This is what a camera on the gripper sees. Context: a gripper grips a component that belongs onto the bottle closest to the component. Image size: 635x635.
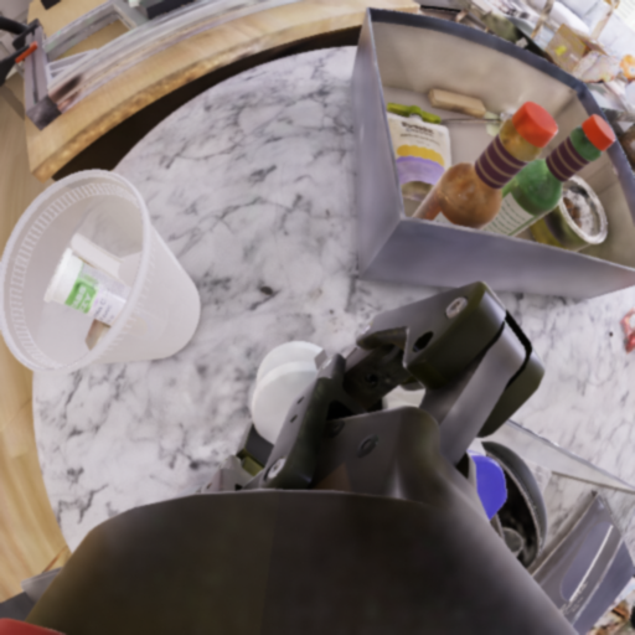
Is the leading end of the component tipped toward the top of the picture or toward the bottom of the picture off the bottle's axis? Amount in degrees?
Can't tell exactly from this view: somewhere between 42° up and 27° down. A closer look or another angle would help.
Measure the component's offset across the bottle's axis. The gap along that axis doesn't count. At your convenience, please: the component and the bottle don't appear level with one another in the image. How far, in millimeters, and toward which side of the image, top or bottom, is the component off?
Toward the bottom, 9 mm
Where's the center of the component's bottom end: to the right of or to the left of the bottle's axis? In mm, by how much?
0 mm
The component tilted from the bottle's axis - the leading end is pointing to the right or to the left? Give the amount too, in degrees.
Unclear from this view: somewhere between 63° left and 7° right. I'd look again from closer, or from another side.
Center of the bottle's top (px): [298, 385]
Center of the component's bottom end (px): [299, 403]
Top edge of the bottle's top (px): [299, 347]
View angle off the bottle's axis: 3°
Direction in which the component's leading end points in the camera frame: [-0.19, -0.24, 0.95]
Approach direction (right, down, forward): [-0.06, 0.17, 0.98]
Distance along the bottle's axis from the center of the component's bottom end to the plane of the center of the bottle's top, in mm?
Unclear when looking along the axis: probably 0 to 15 mm. A look from the side would help.
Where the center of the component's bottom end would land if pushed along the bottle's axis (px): [298, 401]
